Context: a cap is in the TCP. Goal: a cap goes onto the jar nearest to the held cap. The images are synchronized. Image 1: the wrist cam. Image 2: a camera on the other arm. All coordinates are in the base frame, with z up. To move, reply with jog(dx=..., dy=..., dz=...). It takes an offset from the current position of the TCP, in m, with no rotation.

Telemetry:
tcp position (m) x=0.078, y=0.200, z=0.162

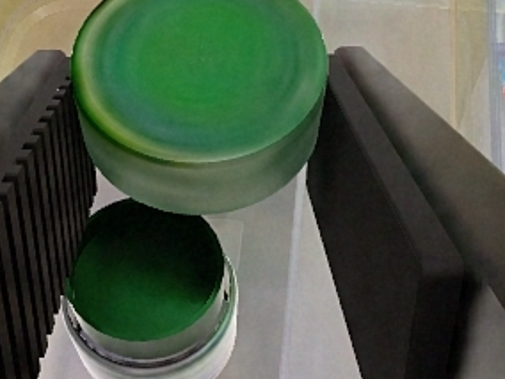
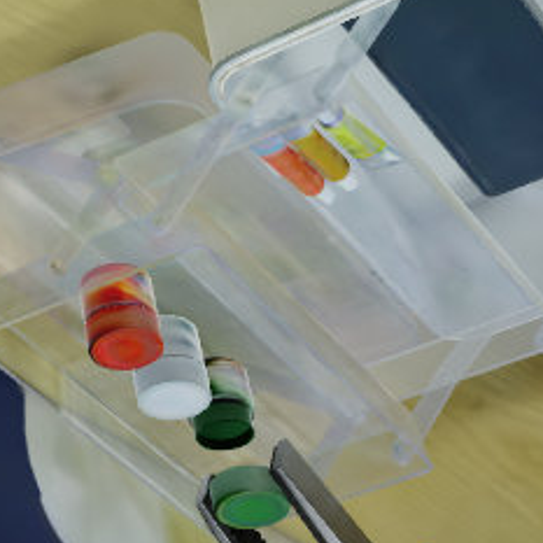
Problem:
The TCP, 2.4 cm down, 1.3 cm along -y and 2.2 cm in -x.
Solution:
jog(dx=-0.022, dy=-0.013, dz=-0.024)

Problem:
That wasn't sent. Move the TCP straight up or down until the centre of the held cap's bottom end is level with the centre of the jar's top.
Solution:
jog(dx=0.000, dy=0.000, dz=-0.029)
